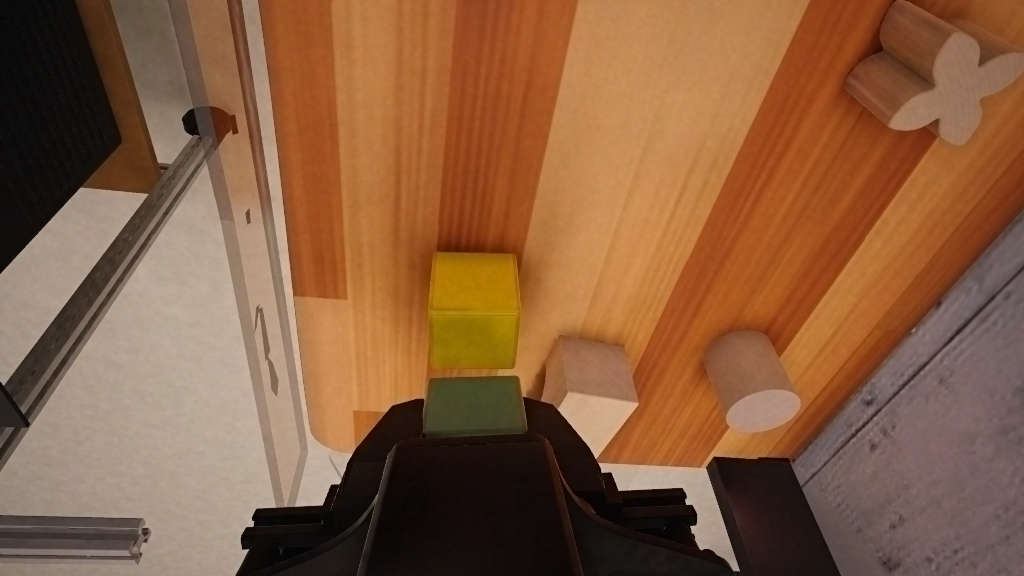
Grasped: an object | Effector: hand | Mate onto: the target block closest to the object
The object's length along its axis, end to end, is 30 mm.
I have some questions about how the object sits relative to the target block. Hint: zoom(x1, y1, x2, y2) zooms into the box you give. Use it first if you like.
zoom(380, 270, 630, 520)
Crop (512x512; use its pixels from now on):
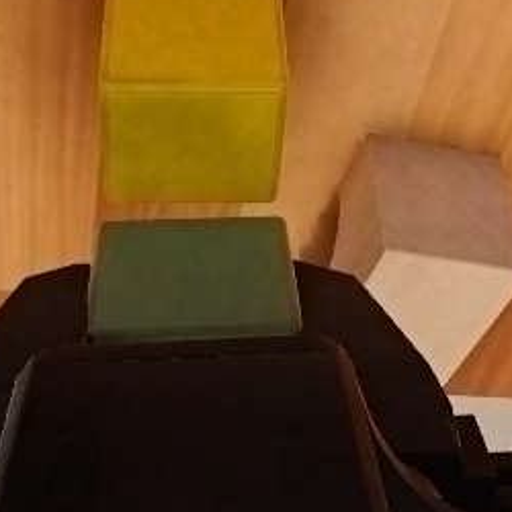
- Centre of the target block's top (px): (192, 149)
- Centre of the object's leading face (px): (193, 293)
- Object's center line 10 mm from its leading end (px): (194, 334)
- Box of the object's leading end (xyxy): [96, 211, 286, 372]
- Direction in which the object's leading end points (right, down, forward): [-0.07, -0.38, 0.92]
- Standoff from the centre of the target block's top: 18.1 mm
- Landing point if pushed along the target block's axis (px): (193, 201)
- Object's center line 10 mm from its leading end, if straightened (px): (193, 351)
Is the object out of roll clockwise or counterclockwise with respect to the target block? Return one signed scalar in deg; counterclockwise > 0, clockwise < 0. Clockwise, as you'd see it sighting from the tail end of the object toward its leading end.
2
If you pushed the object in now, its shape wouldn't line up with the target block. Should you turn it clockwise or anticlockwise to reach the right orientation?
Turn it clockwise.
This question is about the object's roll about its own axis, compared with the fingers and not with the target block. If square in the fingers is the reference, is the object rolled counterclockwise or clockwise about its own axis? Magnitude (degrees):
0°
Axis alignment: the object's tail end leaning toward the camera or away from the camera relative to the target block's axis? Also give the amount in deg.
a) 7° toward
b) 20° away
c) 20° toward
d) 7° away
c
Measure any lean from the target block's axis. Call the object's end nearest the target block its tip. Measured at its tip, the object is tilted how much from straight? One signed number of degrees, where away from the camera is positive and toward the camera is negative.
+20°
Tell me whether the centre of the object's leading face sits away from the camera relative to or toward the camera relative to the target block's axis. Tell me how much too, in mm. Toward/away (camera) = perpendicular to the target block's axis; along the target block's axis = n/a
Away, 12.7 mm
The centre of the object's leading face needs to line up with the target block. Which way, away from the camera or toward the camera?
Toward
